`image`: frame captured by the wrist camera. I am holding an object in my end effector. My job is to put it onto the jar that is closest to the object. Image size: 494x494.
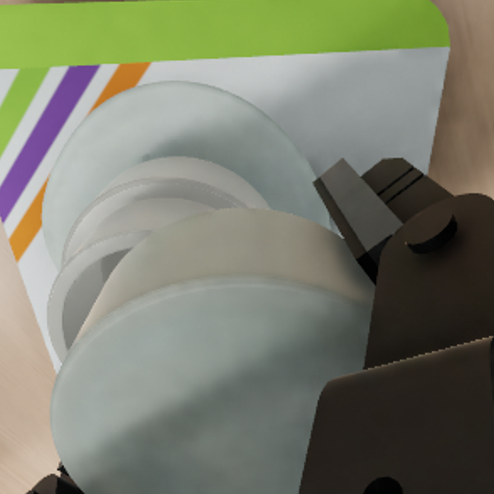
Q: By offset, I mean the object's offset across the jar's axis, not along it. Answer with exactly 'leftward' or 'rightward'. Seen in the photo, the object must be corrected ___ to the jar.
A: leftward

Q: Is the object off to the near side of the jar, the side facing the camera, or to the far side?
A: near

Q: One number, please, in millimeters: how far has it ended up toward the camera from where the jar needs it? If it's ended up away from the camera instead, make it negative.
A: +4 mm
